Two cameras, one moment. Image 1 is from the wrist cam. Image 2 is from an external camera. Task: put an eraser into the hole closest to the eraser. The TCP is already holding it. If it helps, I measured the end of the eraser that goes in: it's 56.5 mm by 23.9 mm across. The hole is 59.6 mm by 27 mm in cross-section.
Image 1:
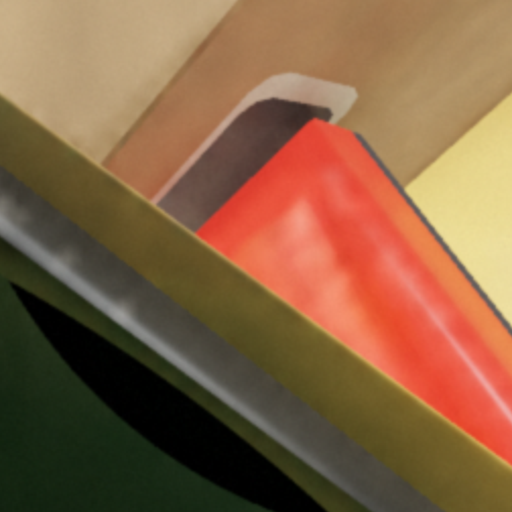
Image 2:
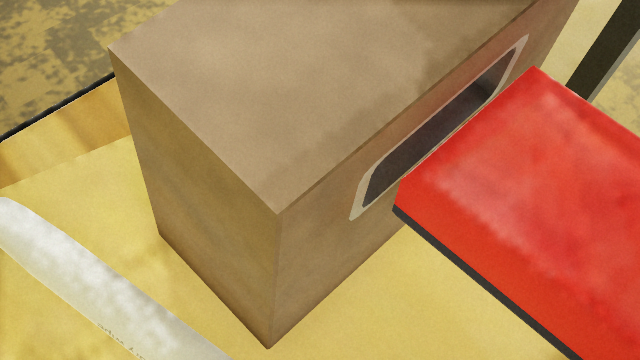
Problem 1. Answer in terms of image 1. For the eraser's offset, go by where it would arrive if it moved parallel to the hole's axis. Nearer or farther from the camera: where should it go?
farther
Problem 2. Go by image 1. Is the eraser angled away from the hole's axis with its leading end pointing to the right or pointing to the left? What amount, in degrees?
1° right
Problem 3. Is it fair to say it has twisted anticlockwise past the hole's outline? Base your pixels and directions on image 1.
No
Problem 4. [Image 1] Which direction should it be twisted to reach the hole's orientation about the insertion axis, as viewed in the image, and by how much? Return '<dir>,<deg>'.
counterclockwise,3
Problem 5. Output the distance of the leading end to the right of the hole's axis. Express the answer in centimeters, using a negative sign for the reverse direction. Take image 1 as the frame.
0.32
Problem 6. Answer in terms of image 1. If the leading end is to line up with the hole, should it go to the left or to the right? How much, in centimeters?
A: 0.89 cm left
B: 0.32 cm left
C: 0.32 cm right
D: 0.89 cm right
B
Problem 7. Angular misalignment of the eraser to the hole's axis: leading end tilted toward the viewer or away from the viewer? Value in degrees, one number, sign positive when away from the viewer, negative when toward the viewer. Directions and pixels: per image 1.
4
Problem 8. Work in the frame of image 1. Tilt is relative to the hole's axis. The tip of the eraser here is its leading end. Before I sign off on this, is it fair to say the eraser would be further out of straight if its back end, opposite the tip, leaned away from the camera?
No
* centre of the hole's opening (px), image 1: [185, 224]
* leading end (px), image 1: [218, 239]
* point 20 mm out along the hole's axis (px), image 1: [249, 318]
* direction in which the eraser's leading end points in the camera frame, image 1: [-0.52, -0.79, 0.34]
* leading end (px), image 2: [461, 136]
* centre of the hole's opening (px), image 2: [439, 127]
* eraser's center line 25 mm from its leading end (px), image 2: [534, 190]
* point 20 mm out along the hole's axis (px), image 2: [494, 174]
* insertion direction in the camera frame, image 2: [-0.70, -0.66, 0.28]
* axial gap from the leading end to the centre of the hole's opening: 0.57 cm
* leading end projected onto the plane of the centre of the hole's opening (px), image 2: [446, 123]
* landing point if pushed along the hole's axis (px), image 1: [200, 213]
